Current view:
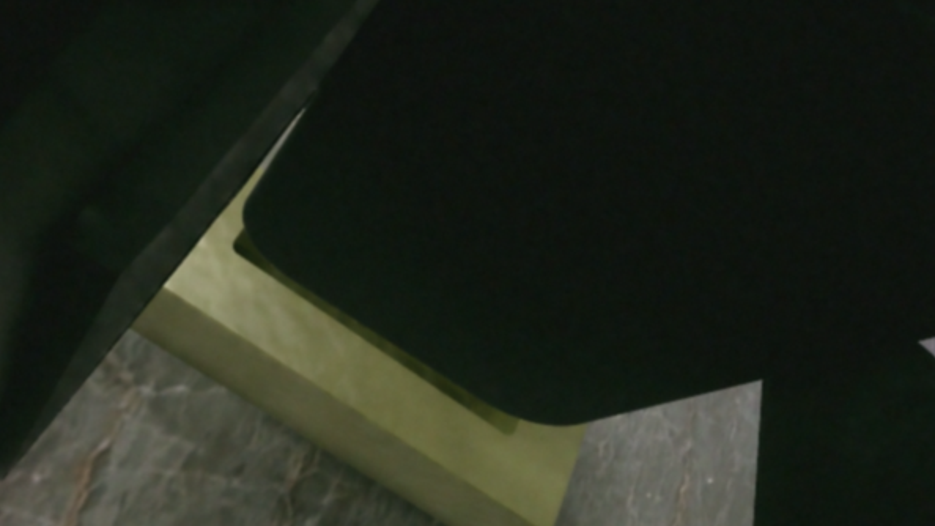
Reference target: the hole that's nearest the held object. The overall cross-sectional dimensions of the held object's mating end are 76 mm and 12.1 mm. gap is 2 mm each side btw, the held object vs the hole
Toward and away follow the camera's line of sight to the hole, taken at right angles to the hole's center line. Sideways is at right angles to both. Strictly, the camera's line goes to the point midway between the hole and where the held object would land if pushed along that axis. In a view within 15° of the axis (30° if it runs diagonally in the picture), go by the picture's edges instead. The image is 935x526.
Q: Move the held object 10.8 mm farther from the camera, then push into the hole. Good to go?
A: Yes. It's already straight, so go ahead.
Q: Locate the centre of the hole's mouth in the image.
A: (393, 321)
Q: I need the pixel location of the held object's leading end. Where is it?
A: (400, 320)
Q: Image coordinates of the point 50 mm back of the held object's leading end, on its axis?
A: (546, 229)
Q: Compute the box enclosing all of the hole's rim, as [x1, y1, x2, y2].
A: [228, 194, 533, 439]
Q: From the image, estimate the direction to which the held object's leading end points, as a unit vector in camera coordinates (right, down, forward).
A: [-0.47, 0.31, 0.83]
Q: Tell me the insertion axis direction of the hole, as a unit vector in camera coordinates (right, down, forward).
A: [-0.48, 0.30, 0.83]
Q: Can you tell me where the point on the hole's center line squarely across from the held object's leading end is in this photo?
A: (437, 295)
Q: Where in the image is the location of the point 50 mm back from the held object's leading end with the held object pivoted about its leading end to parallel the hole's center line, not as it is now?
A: (549, 235)
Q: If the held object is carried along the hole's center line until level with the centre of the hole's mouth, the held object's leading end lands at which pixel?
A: (358, 344)
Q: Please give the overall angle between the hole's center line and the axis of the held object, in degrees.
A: 1°
